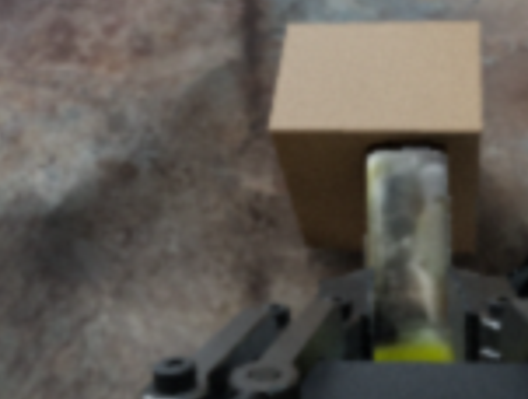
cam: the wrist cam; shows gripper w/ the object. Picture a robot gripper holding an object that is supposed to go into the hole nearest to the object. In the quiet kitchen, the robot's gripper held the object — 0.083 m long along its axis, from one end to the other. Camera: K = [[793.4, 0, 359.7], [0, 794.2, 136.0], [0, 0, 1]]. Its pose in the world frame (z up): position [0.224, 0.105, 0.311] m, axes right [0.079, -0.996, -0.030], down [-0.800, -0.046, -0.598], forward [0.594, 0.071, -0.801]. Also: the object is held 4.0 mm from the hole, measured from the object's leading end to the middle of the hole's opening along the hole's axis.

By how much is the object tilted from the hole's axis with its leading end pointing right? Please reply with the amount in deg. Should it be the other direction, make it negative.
-5
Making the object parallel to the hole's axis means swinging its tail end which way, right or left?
Left
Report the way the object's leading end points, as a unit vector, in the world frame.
[0.99, 0.08, 0.09]
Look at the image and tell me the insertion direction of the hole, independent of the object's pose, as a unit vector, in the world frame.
[1.00, 0.00, 0.00]
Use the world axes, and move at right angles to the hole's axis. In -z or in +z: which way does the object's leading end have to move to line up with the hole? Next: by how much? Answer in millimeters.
-z, 4.2 mm
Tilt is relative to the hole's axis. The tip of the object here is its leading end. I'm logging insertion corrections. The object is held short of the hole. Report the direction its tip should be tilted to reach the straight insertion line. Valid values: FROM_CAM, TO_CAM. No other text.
FROM_CAM
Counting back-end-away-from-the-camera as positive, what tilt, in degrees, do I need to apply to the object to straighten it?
-5 degrees
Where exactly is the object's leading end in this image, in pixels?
[405, 157]
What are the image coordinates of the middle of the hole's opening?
[406, 154]
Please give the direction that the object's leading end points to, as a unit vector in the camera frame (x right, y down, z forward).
[0.00, -0.85, 0.52]
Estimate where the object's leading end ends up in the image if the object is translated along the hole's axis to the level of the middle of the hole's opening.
[406, 146]
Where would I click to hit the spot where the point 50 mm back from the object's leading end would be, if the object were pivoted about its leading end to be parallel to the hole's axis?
[397, 305]
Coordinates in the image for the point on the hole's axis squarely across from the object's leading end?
[405, 164]
